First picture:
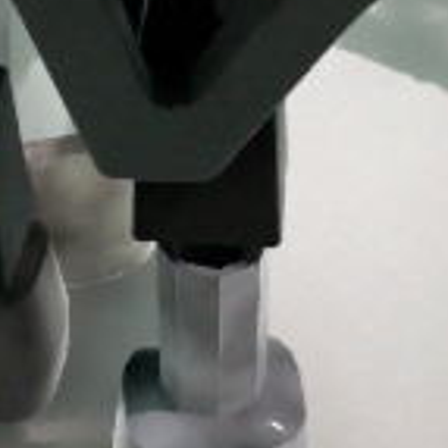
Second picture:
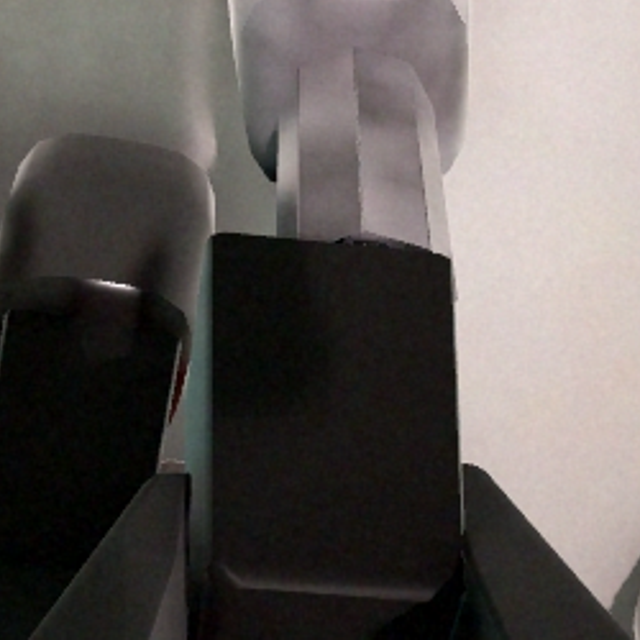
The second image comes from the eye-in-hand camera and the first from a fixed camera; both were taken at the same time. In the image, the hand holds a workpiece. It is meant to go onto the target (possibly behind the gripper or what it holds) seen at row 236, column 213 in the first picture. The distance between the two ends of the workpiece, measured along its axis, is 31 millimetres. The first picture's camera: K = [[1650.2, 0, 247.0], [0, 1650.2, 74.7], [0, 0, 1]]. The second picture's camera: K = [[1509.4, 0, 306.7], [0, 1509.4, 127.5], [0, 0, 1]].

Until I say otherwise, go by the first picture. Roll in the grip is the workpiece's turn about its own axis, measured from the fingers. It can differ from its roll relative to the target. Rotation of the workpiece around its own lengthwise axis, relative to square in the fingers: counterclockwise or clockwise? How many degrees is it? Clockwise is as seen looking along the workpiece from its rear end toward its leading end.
clockwise, 9 deg
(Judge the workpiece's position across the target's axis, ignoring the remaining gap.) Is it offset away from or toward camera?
Away
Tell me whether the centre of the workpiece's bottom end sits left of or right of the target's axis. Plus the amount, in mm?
left, 0.3 mm
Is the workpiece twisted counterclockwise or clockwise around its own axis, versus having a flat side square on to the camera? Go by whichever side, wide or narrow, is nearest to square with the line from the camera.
clockwise
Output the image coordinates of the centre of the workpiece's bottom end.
(211,192)
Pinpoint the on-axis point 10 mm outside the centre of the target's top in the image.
(213,180)
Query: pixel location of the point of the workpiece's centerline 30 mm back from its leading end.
(211,12)
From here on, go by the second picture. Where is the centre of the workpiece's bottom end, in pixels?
(315,335)
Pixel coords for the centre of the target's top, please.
(365,302)
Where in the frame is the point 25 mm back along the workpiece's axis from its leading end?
(320,588)
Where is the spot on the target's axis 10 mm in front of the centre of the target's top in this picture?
(370,387)
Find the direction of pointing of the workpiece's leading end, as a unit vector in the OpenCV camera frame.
[-0.01, -0.57, 0.82]
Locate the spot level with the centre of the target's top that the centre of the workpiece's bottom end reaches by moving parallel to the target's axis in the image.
(314,302)
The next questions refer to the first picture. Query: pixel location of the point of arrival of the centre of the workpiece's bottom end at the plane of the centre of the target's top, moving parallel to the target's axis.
(211,213)
